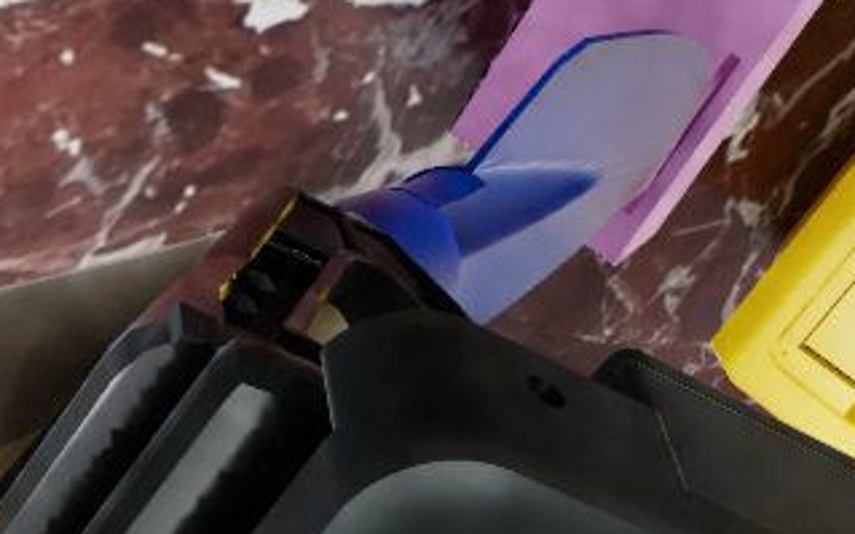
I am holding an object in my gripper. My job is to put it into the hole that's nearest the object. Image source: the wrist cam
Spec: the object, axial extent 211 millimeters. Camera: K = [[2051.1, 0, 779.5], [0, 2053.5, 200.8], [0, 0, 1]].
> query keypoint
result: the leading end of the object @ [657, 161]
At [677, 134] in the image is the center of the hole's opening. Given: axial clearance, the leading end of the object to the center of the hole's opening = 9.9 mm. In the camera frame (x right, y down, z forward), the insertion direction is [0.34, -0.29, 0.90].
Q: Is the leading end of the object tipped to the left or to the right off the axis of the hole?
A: left

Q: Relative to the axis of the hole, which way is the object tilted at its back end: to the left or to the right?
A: right

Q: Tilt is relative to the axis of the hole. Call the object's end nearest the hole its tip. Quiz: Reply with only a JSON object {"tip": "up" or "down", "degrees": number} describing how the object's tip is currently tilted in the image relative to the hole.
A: {"tip": "down", "degrees": 11}

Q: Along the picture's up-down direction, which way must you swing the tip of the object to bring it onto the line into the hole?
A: Upward

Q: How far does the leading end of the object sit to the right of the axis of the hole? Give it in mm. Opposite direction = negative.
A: +0.5

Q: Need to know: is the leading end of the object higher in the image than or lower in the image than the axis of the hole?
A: lower

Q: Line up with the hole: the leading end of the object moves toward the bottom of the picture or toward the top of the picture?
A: up

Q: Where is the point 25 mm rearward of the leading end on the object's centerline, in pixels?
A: [606, 177]

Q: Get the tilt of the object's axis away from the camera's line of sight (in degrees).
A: 19

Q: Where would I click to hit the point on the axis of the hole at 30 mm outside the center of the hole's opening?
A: [603, 185]

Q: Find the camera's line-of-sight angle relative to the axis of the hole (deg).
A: 28

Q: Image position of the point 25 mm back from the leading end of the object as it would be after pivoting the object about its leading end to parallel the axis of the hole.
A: [593, 206]

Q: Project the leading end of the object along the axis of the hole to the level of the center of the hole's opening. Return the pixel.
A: [680, 145]

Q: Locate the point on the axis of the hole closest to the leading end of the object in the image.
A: [654, 150]
